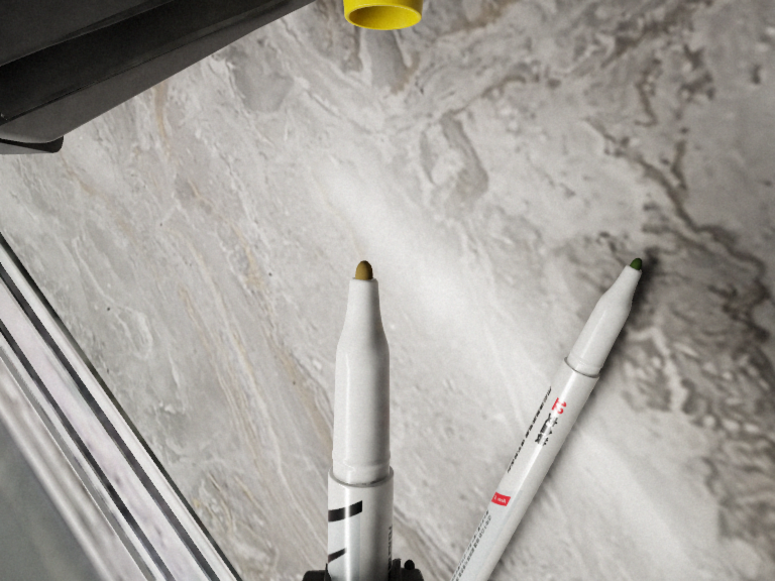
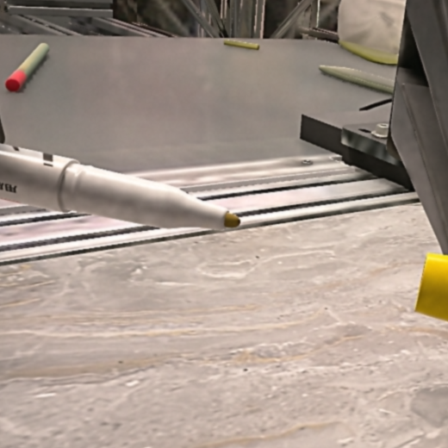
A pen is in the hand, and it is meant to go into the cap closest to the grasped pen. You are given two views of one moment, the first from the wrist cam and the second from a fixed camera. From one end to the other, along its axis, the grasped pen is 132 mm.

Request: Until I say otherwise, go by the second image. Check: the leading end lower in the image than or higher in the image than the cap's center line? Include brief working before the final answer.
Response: Leading end at [240, 222], cap at [420, 282]
Gap along the axis ≈ 34.0 mm
Pushed straight in, it lands at [425, 263]
Its miss has a component of 19.7 px up in the image
Scale that way ≈ 5.6 px/mm
Offset = 19.7 / 5.6 = 3.5 mm
Final answer: higher
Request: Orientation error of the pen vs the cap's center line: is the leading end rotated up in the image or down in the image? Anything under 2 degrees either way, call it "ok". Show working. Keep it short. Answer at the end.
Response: Leading end at [240, 222]
30 mm back along its center line: [83, 189]
If it were straight, that would be at [81, 188]
The difference has a component of 0.3 px down in the image
At about 5.47 px/mm, that's 0.3 / 5.47 = 0.1 mm
Its tail end leans asin(0.1 / 30) = 0° that way
Final answer: ok
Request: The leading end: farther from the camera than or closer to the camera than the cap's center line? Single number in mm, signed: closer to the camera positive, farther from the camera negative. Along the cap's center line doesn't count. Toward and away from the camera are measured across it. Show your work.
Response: The second image: leading end at [240, 222], cap at [420, 282]
The first image: leading end at [364, 260], cap at [383, 18]
Let g be the gap along the axis, d the offset away from the second image's camera, and s the offset downward in the second image
s ≈ -3.5 mm
In the second image it looks 34.0 mm out along the axis: 1.0 g + 0.01 d = 34.0
In the first image it looks -2.5 mm across the axis (right is positive): -0.6 d + 0.8 s = -2.5
Solving: g = 34.0 mm, d = -0.5 mm
Final answer: 0.5
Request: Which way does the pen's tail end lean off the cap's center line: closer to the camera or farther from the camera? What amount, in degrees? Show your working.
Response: Leading end at [240, 222]
30 mm back along its center line: [83, 189]
If it were straight, that would be at [81, 188]
The difference has a component of 1.5 px farther from the camera
At about 2.31 px/mm, that's 1.5 / 2.31 = 0.6 mm
Its tail end leans asin(0.6 / 30) = 1° that way, so its leading end points closer to the camera
Final answer: 1 degree farther
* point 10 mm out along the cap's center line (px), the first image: [382, 91]
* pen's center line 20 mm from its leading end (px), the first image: [362, 393]
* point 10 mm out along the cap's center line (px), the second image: [366, 270]
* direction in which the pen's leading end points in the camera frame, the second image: [0.97, 0.21, -0.08]
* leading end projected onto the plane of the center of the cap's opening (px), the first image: [365, 11]
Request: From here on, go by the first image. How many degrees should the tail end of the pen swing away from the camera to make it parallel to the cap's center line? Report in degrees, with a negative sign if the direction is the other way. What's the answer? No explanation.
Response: -1
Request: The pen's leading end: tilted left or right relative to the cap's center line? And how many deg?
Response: 1 degree right
